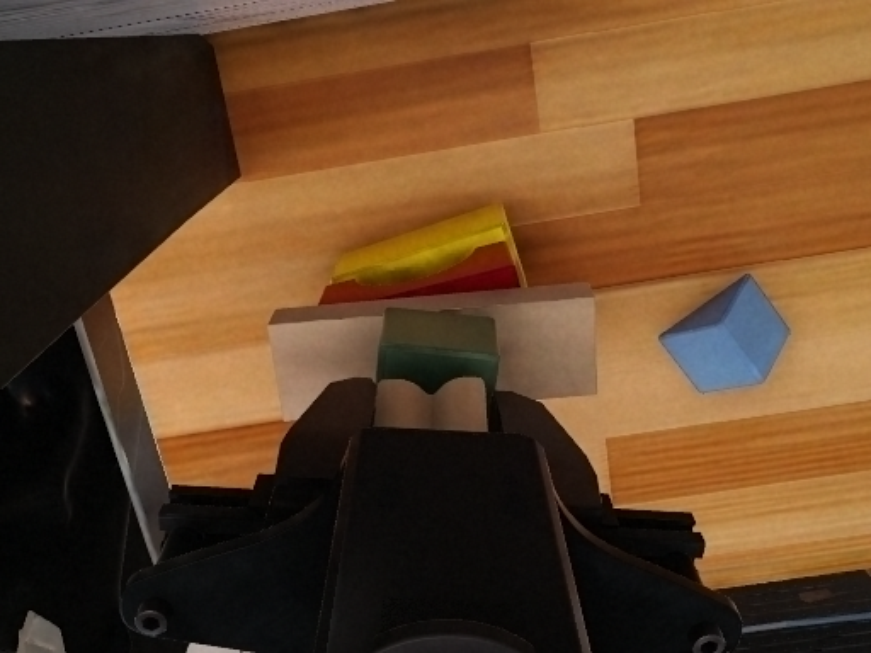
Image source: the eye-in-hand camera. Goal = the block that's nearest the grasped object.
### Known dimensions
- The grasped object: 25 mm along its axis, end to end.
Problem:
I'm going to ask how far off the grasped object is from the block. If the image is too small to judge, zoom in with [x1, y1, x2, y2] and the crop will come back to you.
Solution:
[340, 280, 550, 490]
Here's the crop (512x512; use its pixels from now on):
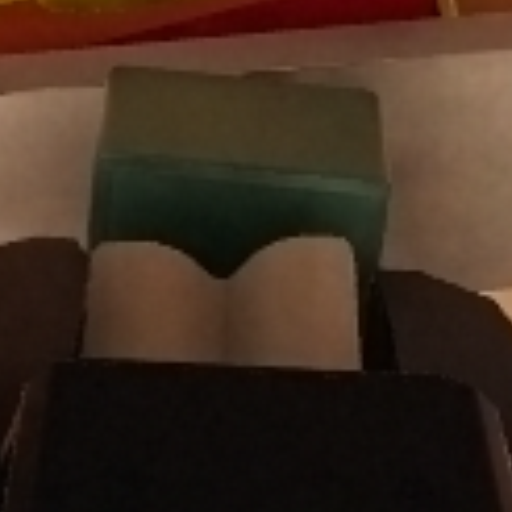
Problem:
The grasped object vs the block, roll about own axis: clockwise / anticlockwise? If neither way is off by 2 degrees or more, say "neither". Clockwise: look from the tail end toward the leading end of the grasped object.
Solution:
Anticlockwise
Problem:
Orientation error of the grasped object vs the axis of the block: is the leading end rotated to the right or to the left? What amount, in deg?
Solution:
1 degree right
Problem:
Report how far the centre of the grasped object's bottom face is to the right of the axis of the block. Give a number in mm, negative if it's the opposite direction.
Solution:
-0.1
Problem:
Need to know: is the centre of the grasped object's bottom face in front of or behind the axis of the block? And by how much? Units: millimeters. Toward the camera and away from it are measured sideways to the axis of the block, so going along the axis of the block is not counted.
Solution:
0.4 mm in front
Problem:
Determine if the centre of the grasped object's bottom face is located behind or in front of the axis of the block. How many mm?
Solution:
0.4 mm in front
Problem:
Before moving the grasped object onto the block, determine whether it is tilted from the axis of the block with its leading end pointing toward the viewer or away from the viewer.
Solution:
Toward
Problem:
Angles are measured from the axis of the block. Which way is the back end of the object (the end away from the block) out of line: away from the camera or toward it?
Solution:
Away from the camera
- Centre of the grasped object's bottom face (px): [225, 330]
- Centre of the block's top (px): [226, 303]
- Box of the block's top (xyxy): [69, 153, 391, 446]
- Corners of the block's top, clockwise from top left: [95, 153], [391, 184], [351, 446], [69, 418]
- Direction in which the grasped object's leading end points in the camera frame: [0.01, -0.60, 0.80]
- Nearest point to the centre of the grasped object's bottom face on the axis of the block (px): [226, 334]
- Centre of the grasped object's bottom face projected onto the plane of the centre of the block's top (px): [225, 300]
